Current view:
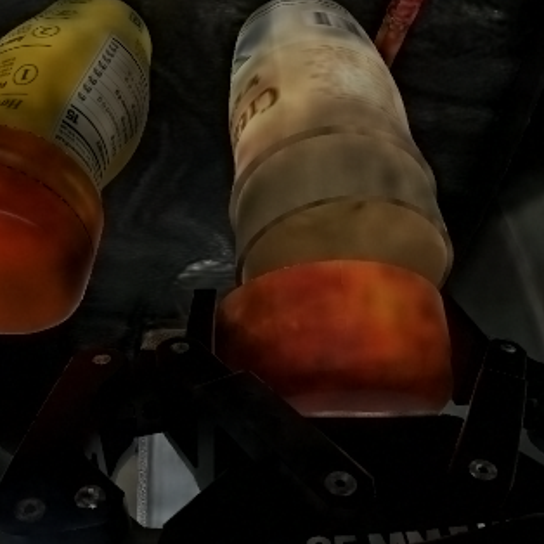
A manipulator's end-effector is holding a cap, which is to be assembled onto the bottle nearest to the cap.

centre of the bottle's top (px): (346, 277)
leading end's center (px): (328, 322)
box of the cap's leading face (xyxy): [213, 259, 442, 364]
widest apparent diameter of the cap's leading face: 230 px
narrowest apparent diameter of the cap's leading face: 103 px
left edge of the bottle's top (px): (237, 292)
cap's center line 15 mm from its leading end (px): (331, 365)
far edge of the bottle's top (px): (351, 335)
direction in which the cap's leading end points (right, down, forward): [0.02, -0.89, 0.45]
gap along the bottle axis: 7.5 mm
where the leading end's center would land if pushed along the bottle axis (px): (326, 304)
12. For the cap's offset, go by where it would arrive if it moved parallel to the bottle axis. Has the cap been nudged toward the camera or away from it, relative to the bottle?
Away from it
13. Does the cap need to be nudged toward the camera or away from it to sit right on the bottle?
Toward it
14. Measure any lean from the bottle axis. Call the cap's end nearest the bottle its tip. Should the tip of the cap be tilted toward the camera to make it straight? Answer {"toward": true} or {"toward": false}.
{"toward": false}
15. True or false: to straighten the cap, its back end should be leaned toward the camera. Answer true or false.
true
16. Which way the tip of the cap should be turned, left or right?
It should be turned to the left.
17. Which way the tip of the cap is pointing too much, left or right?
It points too much to the right.
